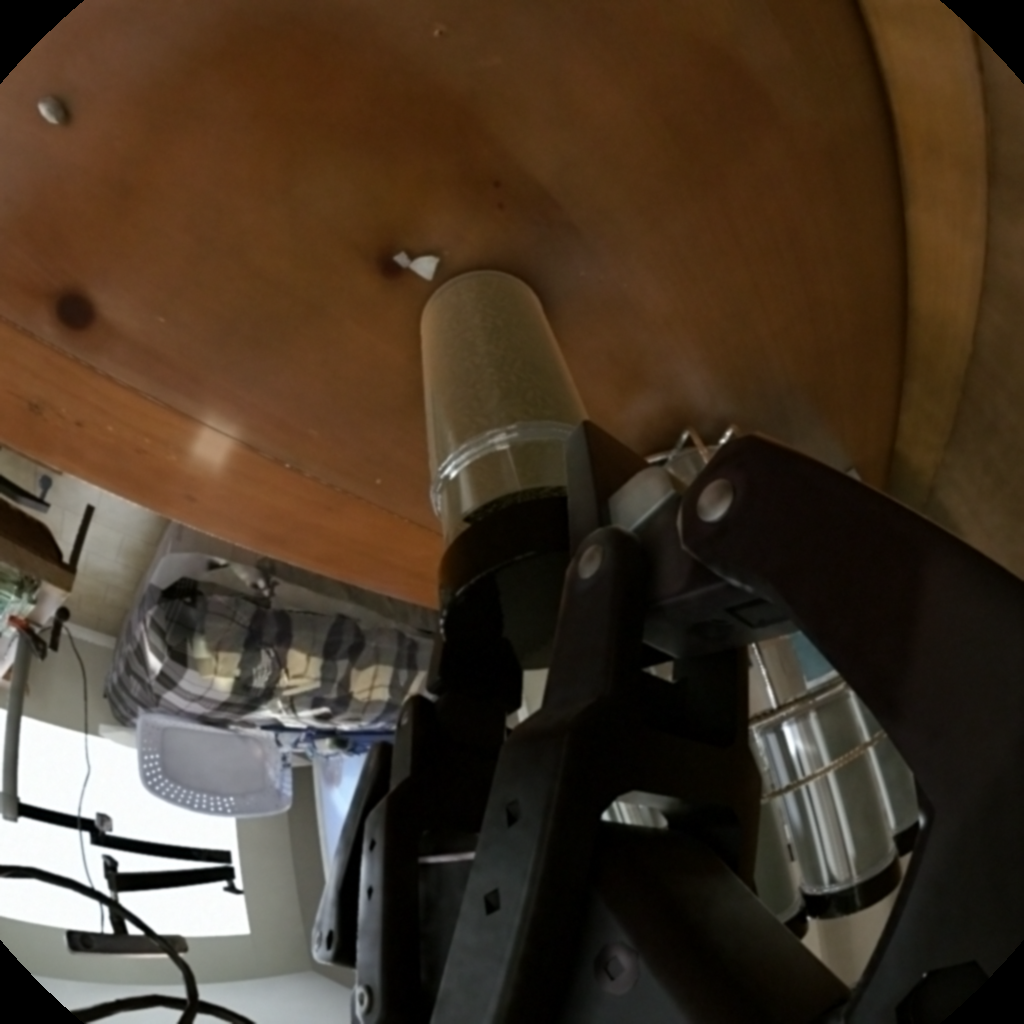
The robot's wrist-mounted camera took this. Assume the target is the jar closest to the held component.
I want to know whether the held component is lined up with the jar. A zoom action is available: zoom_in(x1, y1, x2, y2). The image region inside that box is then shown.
zoom_in(390, 340, 770, 720)
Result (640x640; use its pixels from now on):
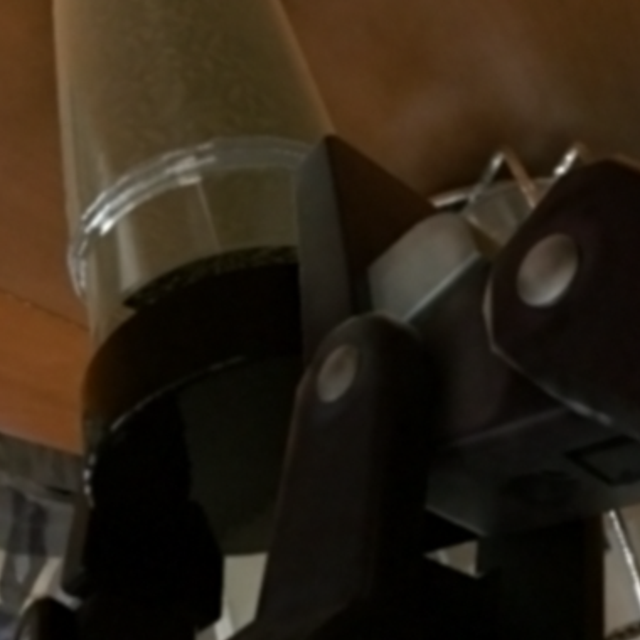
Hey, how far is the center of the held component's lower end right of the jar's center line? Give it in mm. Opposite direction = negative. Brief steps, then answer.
Leading end at (256, 391), jar at (240, 332)
Gap along the axis ≈ 9.1 mm
Pushed straight on, it lands at (242, 330)
Its miss has a component of 2.5 px right
Scale that way ≈ 7.52 px/mm
Offset = 2.5 / 7.52 = 0.3 mm
So: 0.3
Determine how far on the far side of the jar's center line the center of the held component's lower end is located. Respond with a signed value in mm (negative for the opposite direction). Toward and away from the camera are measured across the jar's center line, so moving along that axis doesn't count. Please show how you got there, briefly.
Leading end at (256, 391), jar at (240, 332)
Gap along the axis ≈ 9.1 mm
Pushed straight on, it lands at (242, 330)
Its miss has a component of 0.6 px toward the camera
Scale that way ≈ 3.74 px/mm
Offset = 0.6 / 3.74 = 0.2 mm
So: -0.2
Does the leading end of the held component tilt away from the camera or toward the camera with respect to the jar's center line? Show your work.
If it were straight, the held component would be seen about 65° from end-on
It's seen about 54° from end-on
Its back end leans 65 - 54 = 11° toward the camera, so its leading end points away from the camera
So: away
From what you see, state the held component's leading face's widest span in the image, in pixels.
351 px
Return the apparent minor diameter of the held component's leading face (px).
212 px
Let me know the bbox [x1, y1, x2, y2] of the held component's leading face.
[79, 260, 422, 484]
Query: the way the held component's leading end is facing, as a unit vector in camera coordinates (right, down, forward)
[-0.15, -0.69, 0.70]
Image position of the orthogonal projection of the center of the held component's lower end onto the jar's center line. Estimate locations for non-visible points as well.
(254, 392)
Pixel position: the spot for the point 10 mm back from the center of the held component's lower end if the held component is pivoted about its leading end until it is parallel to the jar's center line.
(273, 463)
